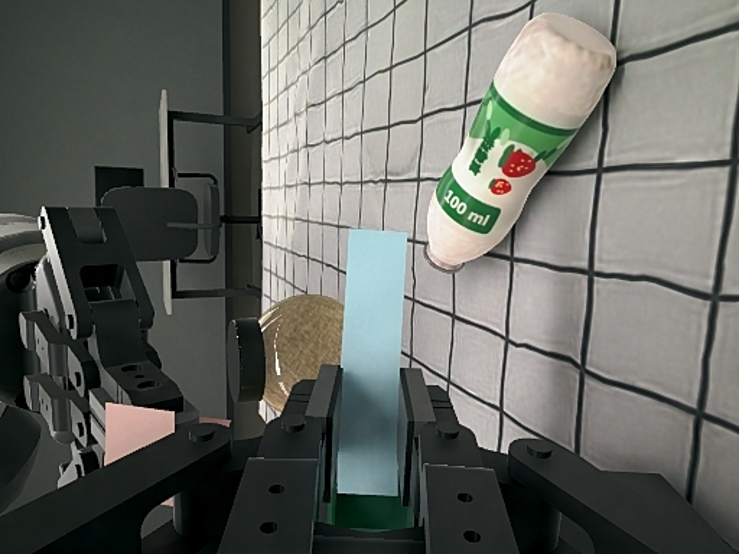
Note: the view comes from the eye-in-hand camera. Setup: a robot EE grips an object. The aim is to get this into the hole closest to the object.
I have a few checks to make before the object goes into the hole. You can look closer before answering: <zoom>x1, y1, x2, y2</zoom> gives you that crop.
<zoom>230, 234, 550, 554</zoom>
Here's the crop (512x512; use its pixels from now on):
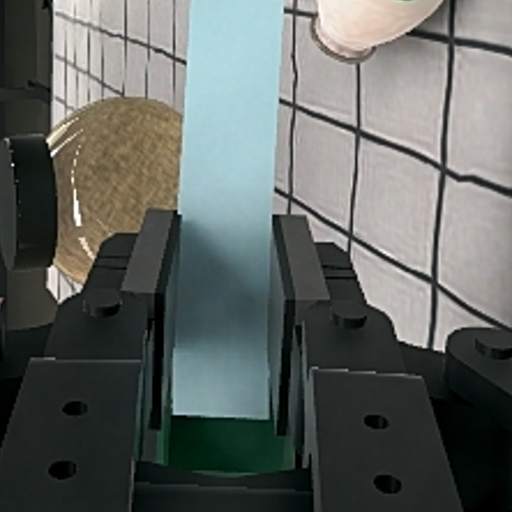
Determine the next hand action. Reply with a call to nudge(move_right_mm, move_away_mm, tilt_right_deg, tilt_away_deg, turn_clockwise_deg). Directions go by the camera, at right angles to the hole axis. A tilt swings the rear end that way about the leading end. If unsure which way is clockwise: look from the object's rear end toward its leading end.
nudge(2.8, -5.2, 1, -11, 0)
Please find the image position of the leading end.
(217, 399)
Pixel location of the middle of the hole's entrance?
(231, 432)
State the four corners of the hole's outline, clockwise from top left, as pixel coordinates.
(167, 395), (294, 402), (304, 475), (159, 468)
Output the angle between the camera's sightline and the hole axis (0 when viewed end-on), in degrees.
55 degrees
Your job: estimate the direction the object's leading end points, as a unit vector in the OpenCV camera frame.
[-0.05, 1.00, 0.00]
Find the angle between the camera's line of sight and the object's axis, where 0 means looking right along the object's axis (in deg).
68 degrees
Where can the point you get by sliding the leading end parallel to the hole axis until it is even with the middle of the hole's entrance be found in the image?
(216, 414)
